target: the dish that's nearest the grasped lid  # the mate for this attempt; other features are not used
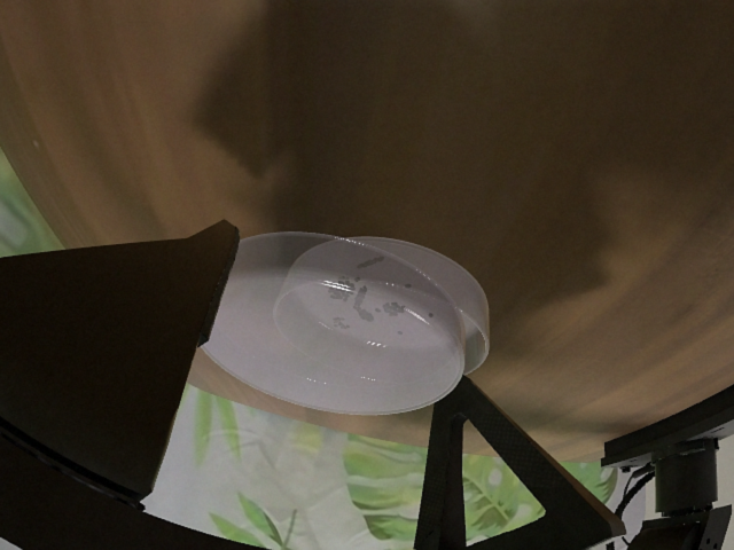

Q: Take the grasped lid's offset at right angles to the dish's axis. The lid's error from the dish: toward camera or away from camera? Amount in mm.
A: Toward camera, 21.2 mm.

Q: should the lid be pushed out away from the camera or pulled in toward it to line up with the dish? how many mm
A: pushed out away from the camera, 21.2 mm

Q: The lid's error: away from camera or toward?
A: Toward the camera.

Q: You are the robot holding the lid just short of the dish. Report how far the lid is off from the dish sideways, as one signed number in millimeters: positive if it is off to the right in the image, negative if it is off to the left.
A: -19.3 mm

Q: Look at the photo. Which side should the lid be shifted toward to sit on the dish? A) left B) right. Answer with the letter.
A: B

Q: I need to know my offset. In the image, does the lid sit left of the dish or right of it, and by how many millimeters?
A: Left of it, 19.3 mm

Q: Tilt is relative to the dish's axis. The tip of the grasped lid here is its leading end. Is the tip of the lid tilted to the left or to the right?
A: The tip is tilted to the left.

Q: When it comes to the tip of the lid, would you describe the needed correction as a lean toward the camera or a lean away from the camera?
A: Toward

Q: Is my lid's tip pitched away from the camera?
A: Yes.
